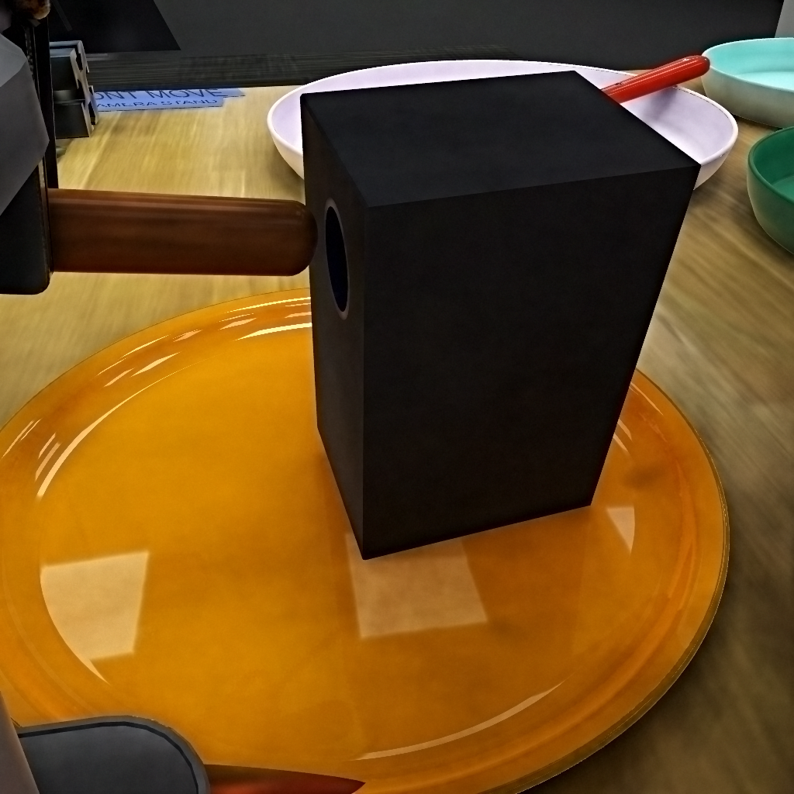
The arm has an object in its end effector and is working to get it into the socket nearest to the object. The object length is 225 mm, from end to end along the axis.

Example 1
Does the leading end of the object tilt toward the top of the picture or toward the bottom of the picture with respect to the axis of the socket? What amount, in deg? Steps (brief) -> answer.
Leading end at (317, 239)
30 mm back along its center line: (135, 231)
If it were straight, that would be at (139, 263)
The difference has a component of 32.3 px toward the top of the picture
At about 6.32 px/mm, that's 32.3 / 6.32 = 5.1 mm
Its rear end leans asin(5.1 / 30) = 10° that way, so its leading end points toward the bottom of the picture
Answer: 10 degrees down
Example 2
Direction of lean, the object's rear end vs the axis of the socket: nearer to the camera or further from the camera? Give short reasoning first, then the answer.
If it were straight, the object would be seen about 80° from end-on
It's seen about 78° from end-on
Its rear end leans 80 - 78 = 2° nearer to the camera, so its leading end points further from the camera
Answer: nearer
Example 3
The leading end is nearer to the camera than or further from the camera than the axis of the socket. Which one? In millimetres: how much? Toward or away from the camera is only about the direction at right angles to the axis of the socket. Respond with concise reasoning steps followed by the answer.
Leading end at (317, 239), socket at (336, 260)
Gap along the axis ≈ 3.4 mm
Pushed straight in, it lands at (336, 237)
Its miss has a component of 3.7 px nearer to the camera
Scale that way ≈ 1.14 px/mm
Offset = 3.7 / 1.14 = 3.2 mm
Answer: 3.2 mm nearer
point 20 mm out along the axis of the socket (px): (224, 276)
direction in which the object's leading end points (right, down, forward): [0.95, -0.02, 0.32]
